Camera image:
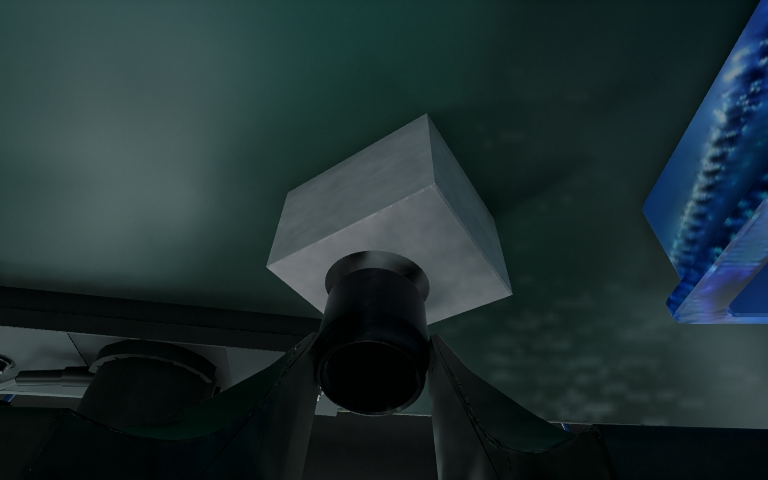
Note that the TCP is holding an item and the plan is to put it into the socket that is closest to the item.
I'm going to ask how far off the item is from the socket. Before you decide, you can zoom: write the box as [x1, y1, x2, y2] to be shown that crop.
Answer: [260, 180, 520, 440]
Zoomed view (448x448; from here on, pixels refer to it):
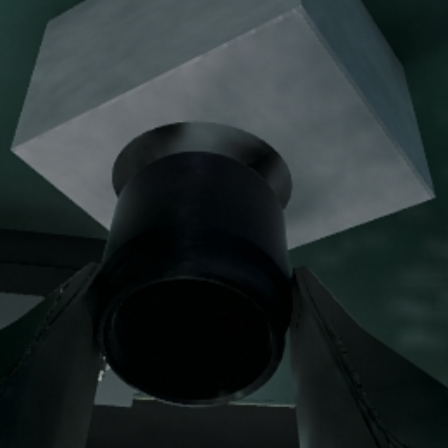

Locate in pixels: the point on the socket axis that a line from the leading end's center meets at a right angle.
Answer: [201, 205]

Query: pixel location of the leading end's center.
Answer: [200, 221]

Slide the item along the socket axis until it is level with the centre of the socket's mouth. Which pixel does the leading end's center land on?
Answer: [200, 202]

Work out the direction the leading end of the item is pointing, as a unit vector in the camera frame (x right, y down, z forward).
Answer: [0.02, -0.47, 0.88]

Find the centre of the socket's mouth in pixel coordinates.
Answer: [202, 185]

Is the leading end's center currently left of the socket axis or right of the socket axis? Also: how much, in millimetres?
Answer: 0 mm

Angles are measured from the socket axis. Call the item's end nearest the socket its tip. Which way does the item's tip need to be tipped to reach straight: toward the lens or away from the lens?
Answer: Toward the lens, by 15°.

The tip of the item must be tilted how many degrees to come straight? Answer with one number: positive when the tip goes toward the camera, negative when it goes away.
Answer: +15°

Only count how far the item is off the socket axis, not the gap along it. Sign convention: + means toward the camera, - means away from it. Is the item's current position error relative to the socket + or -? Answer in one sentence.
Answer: The error is -.

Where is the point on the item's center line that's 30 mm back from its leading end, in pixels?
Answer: [194, 320]

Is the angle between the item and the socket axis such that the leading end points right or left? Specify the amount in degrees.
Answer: Right, 1 degree

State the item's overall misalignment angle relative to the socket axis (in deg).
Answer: 15 degrees
